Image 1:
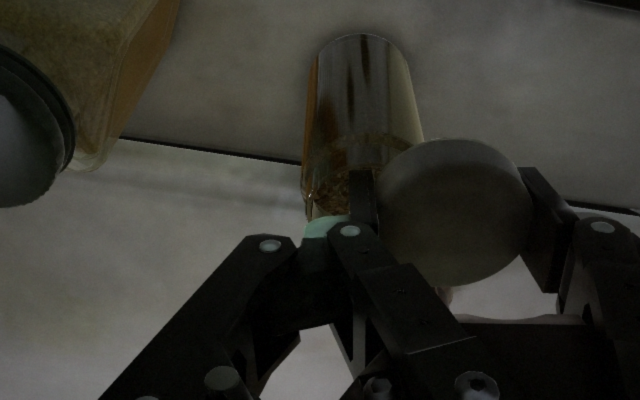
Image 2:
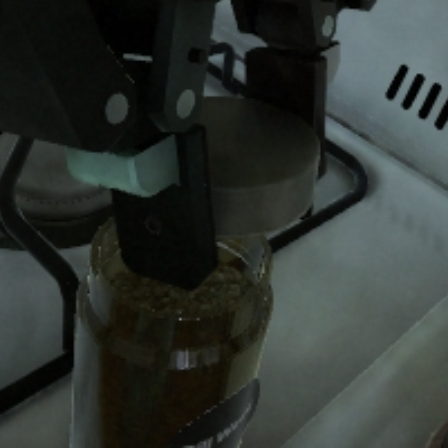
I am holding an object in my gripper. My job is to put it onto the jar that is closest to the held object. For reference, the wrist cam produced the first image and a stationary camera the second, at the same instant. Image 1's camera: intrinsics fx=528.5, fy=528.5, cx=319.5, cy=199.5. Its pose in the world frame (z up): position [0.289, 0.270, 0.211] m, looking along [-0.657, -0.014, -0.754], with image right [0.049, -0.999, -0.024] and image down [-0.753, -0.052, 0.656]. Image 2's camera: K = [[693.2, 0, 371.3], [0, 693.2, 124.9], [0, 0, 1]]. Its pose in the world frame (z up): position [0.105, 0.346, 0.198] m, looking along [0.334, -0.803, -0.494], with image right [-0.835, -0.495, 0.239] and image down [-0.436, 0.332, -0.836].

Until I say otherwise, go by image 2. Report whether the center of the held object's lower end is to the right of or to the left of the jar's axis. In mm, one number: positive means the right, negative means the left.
6.6

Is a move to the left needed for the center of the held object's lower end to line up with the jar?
yes

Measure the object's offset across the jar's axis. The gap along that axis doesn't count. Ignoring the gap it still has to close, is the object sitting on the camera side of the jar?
No

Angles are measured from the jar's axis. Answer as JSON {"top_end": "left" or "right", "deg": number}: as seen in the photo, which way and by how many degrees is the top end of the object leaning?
{"top_end": "left", "deg": 5}

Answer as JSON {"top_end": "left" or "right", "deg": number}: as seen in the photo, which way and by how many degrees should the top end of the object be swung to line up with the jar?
{"top_end": "right", "deg": 5}

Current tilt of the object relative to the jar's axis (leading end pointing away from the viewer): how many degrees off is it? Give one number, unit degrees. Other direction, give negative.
-3

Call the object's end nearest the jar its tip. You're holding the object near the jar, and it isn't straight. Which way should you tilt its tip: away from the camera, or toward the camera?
away
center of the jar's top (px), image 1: [367, 212]
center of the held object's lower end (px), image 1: [444, 202]
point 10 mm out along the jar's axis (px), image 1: [369, 235]
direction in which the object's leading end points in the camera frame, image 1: [0.02, -0.58, 0.82]
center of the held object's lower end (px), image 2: [225, 183]
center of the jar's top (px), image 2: [185, 251]
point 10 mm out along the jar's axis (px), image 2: [190, 216]
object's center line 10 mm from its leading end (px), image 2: [227, 149]
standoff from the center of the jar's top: 2.9 mm
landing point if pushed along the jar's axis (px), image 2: [223, 192]
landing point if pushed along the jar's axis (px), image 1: [442, 196]

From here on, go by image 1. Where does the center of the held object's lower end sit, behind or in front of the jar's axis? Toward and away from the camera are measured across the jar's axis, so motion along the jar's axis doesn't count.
in front

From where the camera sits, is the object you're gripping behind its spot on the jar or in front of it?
In front
